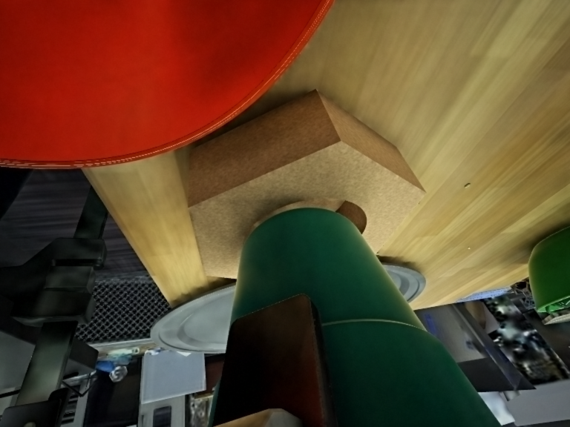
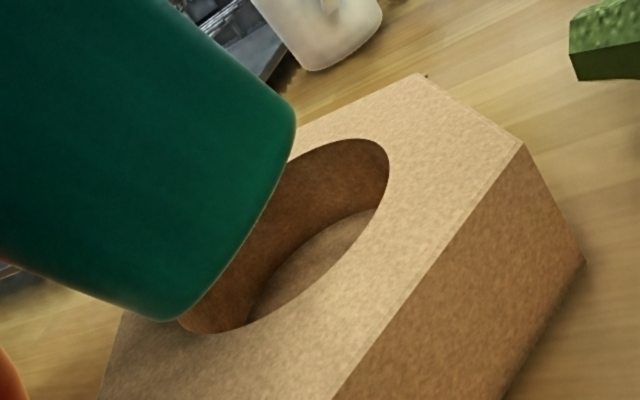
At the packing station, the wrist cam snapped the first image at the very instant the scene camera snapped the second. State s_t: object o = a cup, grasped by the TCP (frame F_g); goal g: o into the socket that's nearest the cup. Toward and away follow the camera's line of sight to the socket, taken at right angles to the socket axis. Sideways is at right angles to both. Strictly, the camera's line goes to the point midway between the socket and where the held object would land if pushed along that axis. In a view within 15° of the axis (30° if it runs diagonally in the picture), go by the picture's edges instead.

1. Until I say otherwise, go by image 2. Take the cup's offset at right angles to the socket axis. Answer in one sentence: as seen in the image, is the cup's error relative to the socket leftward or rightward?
Its error is leftward.
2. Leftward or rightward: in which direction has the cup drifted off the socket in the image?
Leftward
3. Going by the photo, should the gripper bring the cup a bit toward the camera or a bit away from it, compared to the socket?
A bit away from the camera, 1 mm.
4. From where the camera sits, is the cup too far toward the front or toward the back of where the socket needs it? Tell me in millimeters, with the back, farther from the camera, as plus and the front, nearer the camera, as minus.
-1 mm
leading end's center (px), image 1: (301, 254)
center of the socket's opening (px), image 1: (305, 238)
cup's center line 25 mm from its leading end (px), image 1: (311, 297)
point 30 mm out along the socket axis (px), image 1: (321, 294)
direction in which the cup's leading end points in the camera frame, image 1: [-0.11, -0.58, 0.81]
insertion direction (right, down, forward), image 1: [-0.19, -0.80, 0.58]
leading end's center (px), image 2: (231, 214)
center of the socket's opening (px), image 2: (275, 224)
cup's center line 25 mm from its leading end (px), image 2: (136, 157)
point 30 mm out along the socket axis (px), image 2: (196, 134)
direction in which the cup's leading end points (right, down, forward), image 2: [0.80, 0.52, 0.32]
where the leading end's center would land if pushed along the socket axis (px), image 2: (257, 243)
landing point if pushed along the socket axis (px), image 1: (297, 236)
